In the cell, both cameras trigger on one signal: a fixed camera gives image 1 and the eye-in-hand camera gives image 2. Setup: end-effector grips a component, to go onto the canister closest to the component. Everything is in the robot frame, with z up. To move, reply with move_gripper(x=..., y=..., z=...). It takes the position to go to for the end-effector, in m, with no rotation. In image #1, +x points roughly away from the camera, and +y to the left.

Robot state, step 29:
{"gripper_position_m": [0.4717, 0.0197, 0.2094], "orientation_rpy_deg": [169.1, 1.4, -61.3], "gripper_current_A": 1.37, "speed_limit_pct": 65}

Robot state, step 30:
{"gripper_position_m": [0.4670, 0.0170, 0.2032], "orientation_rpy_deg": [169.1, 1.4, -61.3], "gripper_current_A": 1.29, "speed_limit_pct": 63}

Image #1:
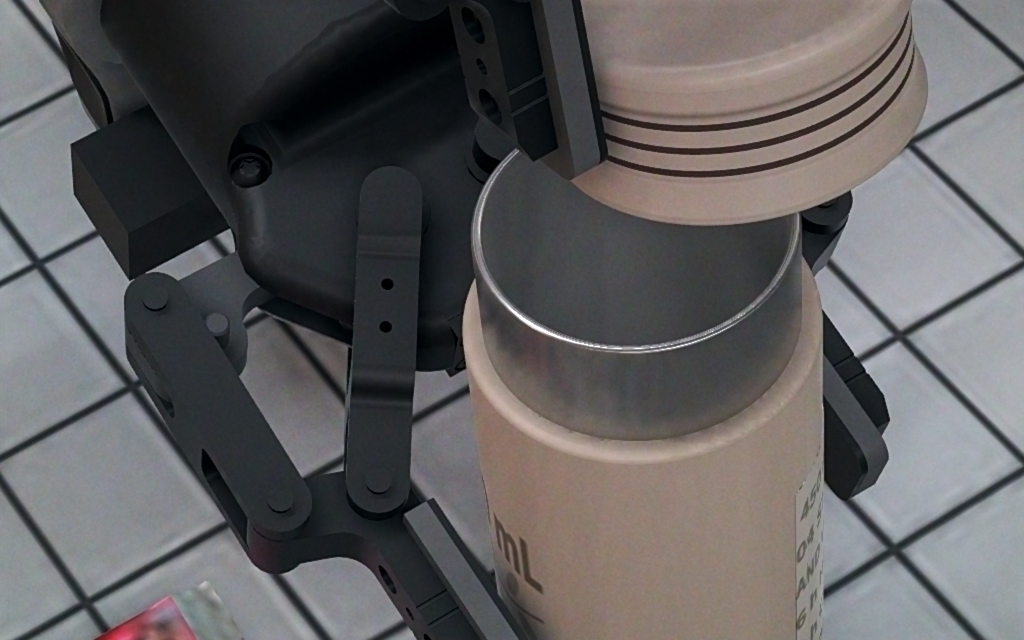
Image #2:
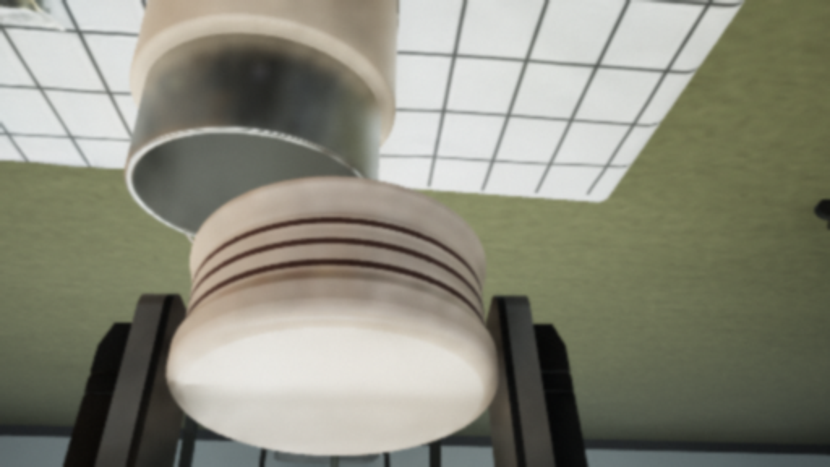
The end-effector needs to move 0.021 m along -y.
move_gripper(x=0.4670, y=-0.0040, z=0.2032)
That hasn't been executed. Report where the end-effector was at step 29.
[0.4717, 0.0197, 0.2094]
